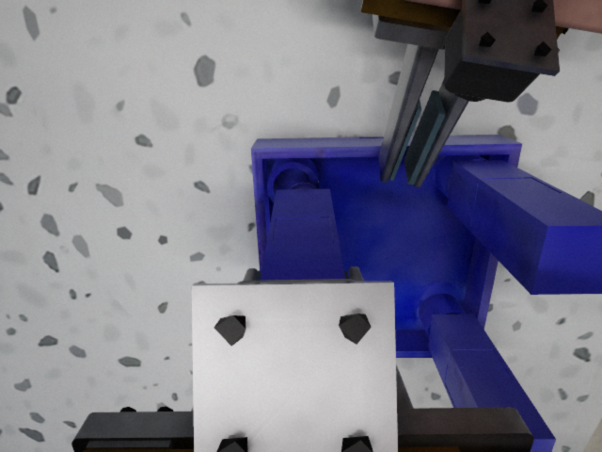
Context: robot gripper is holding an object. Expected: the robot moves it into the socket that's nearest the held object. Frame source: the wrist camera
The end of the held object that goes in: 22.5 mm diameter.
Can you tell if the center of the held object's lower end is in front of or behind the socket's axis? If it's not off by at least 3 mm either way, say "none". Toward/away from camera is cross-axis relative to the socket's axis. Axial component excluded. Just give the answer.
Behind

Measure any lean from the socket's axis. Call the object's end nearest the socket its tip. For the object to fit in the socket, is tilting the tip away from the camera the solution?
Yes

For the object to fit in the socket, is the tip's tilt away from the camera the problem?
No

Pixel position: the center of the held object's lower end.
x=303, y=197

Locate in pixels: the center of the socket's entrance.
x=292, y=187

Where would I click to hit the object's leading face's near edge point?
x=304, y=181

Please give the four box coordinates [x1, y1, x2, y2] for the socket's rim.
[273, 168, 312, 206]

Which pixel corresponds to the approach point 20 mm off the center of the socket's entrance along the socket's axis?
x=291, y=198

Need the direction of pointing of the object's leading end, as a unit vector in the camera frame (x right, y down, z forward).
[0.01, -0.44, 0.90]

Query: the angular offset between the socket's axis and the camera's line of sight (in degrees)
17.7

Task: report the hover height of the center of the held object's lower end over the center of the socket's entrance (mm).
2

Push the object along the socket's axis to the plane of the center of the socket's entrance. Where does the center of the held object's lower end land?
x=303, y=196
